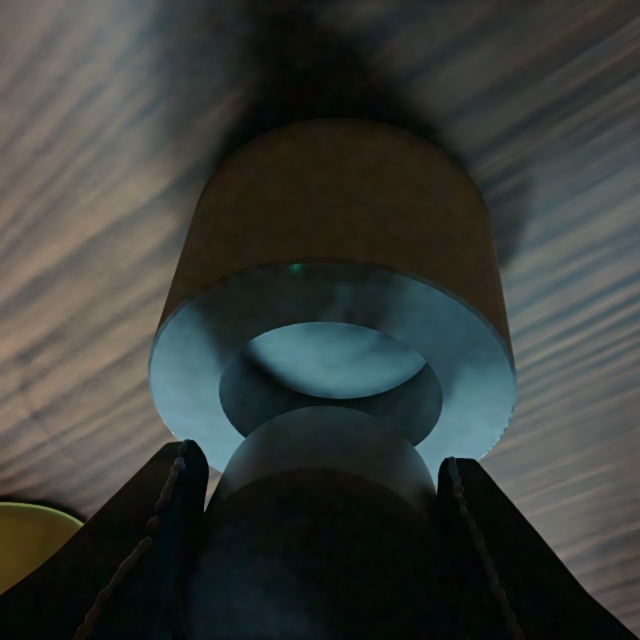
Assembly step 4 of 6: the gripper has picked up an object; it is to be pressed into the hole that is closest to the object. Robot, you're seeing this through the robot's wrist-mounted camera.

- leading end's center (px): (326, 513)
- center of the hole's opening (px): (329, 402)
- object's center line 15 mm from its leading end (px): (320, 562)
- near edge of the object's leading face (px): (336, 406)
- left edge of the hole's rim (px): (218, 394)
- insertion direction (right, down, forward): [0.07, -0.69, 0.72]
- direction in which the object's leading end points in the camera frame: [0.06, -0.15, 0.99]
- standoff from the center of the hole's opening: 21 mm
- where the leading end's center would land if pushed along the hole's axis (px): (334, 403)
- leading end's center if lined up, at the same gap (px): (321, 512)
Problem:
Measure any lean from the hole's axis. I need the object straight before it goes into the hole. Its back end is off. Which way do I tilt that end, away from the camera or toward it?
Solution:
Away from the camera.
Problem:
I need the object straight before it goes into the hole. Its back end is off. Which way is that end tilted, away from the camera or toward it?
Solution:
Toward the camera.
